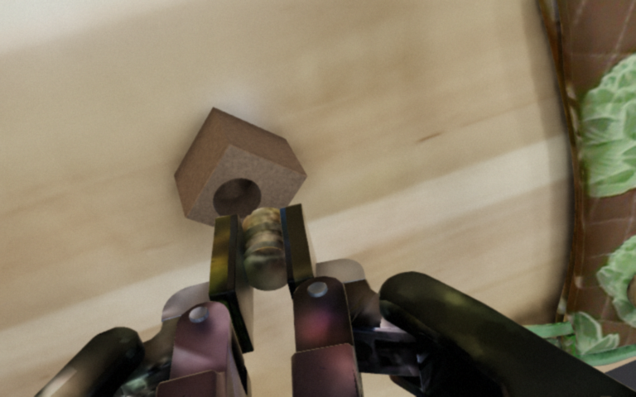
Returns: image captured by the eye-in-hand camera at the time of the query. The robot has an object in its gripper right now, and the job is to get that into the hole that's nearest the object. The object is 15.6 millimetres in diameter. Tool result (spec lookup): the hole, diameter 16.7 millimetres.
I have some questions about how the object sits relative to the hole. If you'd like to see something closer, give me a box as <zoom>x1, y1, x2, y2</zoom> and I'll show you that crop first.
<zoom>150, 100, 340, 290</zoom>
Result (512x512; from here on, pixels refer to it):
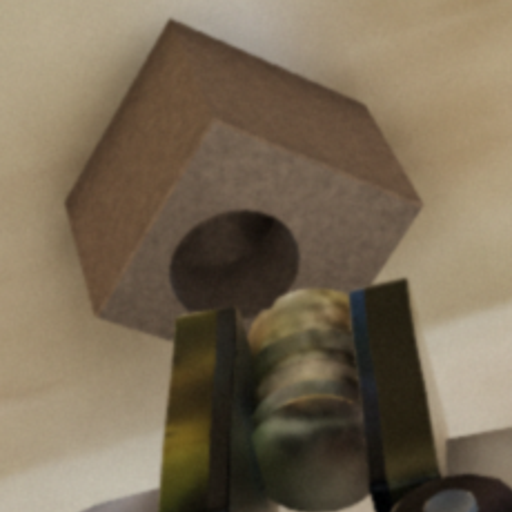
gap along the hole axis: 28 mm
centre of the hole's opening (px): (235, 266)

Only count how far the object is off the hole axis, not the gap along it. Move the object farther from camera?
Yes

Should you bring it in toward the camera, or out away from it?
Out away from it
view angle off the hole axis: 35.3°
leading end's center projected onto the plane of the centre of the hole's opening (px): (258, 211)

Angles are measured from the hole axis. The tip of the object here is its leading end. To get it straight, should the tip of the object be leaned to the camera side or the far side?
Lean it 8.0° to the camera side.

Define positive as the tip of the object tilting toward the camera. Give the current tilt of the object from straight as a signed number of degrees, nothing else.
-8.0
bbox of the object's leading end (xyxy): [246, 282, 383, 399]

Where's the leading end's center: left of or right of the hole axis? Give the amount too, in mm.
5 mm right
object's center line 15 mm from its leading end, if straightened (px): (350, 423)
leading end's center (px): (315, 342)
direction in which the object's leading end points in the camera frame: [-0.10, -0.49, 0.87]

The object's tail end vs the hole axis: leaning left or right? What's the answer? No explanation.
left

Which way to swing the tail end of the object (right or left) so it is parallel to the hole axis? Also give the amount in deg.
10.9° right
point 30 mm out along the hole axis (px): (291, 409)
